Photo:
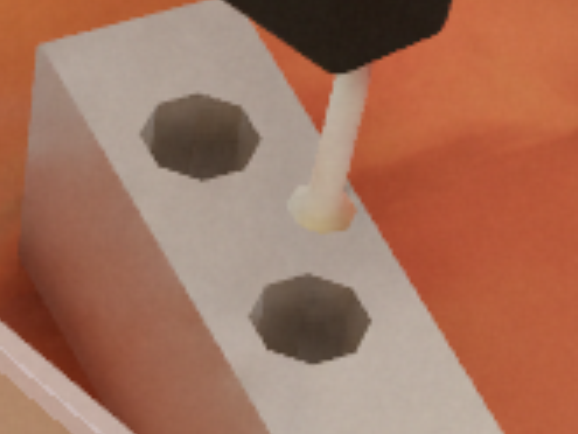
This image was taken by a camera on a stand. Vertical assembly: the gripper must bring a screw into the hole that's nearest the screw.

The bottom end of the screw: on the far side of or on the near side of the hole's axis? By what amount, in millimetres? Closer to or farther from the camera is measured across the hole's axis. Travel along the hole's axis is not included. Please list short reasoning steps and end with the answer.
Bottom at (319, 216), hole at (310, 319)
Gap along the axis ≈ 14.6 mm
Pushed straight in, it lands at (308, 302)
Its miss has a component of 16.1 px to the far side
Scale that way ≈ 6.32 px/mm
Offset = 16.1 / 6.32 = 2.5 mm
Answer: far side, 2.5 mm
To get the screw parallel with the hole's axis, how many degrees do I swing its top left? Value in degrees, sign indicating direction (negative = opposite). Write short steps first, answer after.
Bottom at (319, 216)
20 mm back along its center line: (351, 85)
If it were straight, that would be at (335, 95)
The difference has a component of 14.3 px right
At about 8.85 px/mm, that's 14.3 / 8.85 = 1.6 mm
Its top leans asin(1.6 / 20) = 5° that way, so its bottom points left
Answer: 5
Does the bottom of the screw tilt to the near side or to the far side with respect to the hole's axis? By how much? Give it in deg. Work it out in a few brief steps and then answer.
Bottom at (319, 216)
20 mm back along its center line: (351, 85)
If it were straight, that would be at (335, 95)
The difference has a component of 13.2 px to the far side
At about 6.32 px/mm, that's 13.2 / 6.32 = 2.1 mm
Its top leans asin(2.1 / 20) = 6° that way, so its bottom points to the near side
Answer: near side, 6°
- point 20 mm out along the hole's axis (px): (325, 200)
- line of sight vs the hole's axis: 43°
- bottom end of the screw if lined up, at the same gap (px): (321, 232)
